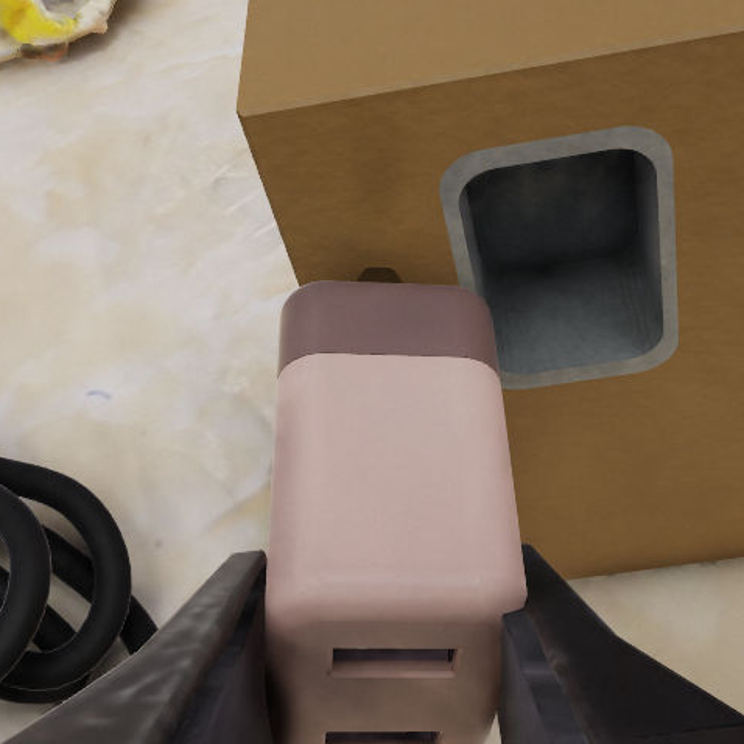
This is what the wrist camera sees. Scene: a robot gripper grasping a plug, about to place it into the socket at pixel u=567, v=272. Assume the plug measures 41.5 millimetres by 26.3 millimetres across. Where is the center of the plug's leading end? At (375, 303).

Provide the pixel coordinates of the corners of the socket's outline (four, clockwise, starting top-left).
(452, 175), (655, 142), (664, 354), (494, 379)
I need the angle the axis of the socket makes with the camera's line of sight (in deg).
45°
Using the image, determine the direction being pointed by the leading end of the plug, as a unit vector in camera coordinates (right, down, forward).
[-0.05, -0.71, 0.70]
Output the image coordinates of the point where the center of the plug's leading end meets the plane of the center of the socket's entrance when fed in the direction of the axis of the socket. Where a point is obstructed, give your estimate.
(375, 289)
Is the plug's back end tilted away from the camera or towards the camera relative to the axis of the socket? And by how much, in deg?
towards, 1°
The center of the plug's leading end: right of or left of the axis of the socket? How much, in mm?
left, 28 mm
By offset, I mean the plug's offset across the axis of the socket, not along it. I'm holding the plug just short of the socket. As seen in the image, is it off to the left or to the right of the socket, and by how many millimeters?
To the left, 28 mm
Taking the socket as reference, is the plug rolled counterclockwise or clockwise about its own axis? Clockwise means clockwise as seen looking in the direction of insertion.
clockwise
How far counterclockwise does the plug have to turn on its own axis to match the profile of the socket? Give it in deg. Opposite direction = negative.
+16
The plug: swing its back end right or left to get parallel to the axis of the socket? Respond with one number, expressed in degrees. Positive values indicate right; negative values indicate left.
-1
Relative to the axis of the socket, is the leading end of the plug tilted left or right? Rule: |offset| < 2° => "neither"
neither
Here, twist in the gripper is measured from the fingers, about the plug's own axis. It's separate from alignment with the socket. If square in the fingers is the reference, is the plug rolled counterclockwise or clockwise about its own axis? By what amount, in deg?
clockwise, 7°
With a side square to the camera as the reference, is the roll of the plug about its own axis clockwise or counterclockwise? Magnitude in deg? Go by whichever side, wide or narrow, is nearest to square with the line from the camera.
clockwise, 5°
